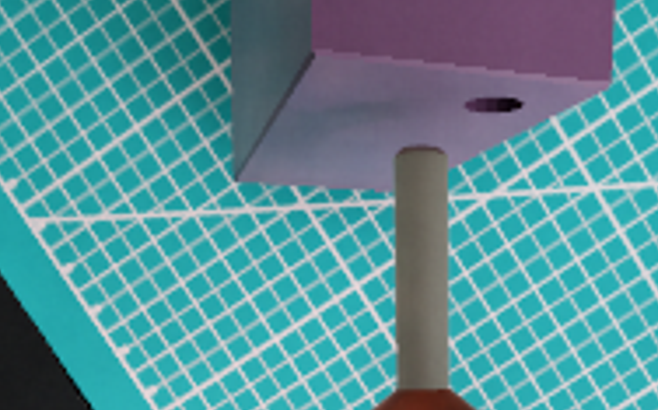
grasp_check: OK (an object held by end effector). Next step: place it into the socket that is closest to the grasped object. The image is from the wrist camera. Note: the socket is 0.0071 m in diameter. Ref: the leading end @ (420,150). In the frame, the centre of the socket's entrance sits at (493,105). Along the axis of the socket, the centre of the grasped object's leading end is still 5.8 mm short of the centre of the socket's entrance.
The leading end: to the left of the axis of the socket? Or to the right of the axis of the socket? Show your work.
Leading end at (420,150), socket at (493,105)
Gap along the axis ≈ 5.8 mm
Pushed straight in, it lands at (421,99)
Its miss has a component of 72.0 px to the left
Scale that way ≈ 8.35 px/mm
Offset = 72.0 / 8.35 = 8.6 mm
Answer: left
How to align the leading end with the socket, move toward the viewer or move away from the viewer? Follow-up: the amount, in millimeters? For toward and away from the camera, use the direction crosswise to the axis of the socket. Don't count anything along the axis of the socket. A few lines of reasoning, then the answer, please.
Leading end at (420,150), socket at (493,105)
Gap along the axis ≈ 5.8 mm
Pushed straight in, it lands at (421,99)
Its miss has a component of 6.3 px toward the viewer
Scale that way ≈ 2.32 px/mm
Offset = 6.3 / 2.32 = 2.7 mm
Answer: 2.7 mm away
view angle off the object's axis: 77 degrees
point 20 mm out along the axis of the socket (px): (488,273)
